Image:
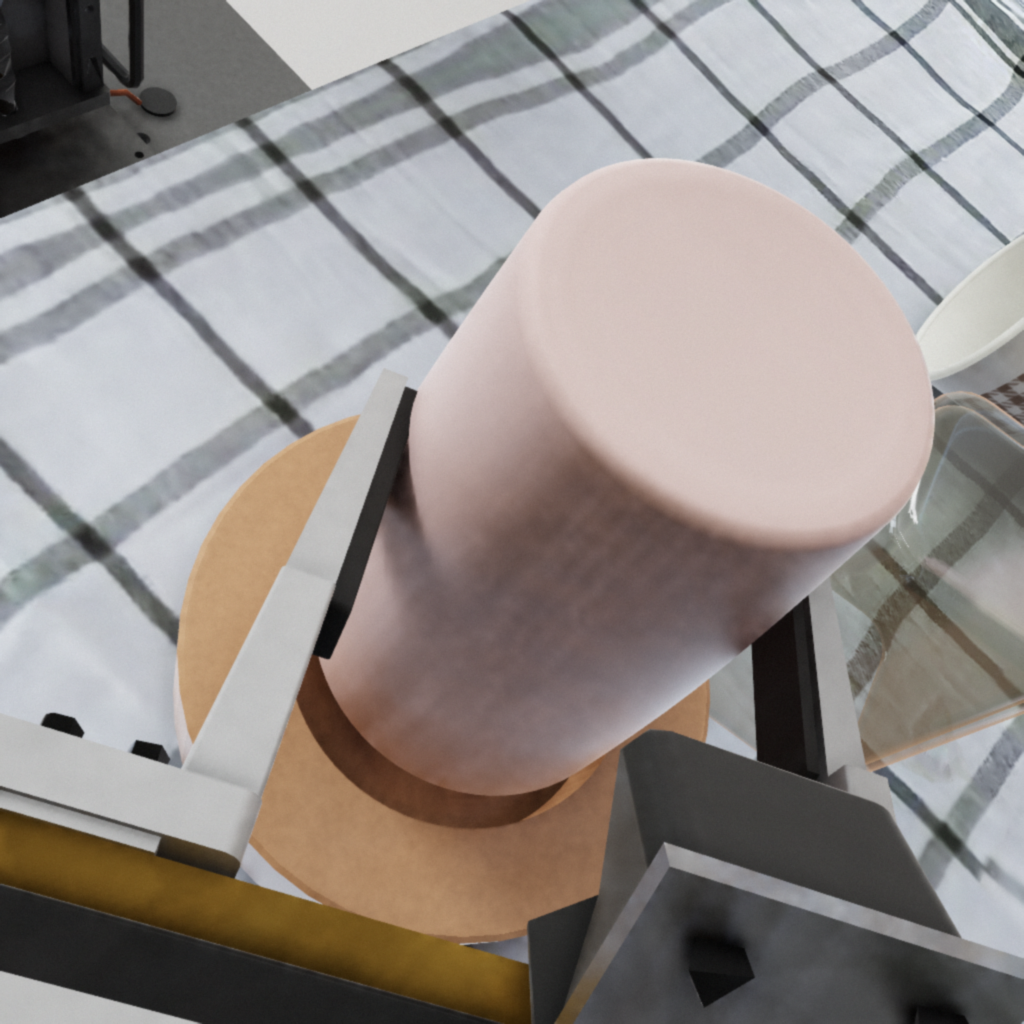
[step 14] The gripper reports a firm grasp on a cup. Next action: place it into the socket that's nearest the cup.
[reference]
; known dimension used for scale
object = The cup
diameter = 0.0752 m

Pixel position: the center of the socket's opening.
[467, 642]

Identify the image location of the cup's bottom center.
[485, 620]

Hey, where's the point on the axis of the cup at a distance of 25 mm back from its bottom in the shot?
[523, 578]

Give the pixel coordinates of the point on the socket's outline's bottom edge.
[463, 828]

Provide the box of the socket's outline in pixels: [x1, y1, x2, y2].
[286, 483, 629, 828]

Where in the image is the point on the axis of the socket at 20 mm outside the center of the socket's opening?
[496, 613]

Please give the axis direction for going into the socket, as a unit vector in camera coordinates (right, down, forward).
[-0.33, 0.41, 0.85]

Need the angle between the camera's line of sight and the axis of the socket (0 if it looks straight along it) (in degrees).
24 degrees

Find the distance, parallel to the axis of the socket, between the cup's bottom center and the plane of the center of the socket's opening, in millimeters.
5.6 mm

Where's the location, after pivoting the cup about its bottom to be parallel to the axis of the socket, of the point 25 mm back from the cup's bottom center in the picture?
[523, 580]

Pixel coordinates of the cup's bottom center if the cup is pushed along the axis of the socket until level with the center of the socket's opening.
[477, 628]

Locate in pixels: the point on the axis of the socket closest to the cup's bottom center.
[475, 634]

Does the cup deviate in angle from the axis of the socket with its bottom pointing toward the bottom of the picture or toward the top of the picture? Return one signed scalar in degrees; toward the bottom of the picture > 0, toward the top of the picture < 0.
1

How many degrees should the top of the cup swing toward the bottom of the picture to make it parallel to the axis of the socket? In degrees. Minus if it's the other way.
1

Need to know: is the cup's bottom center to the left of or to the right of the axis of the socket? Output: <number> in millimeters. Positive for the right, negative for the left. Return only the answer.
2.2

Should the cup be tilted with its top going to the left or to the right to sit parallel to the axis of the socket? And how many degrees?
0 degrees

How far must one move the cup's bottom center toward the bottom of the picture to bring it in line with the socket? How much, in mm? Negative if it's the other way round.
3.5

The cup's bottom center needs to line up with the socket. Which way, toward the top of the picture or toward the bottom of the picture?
Down
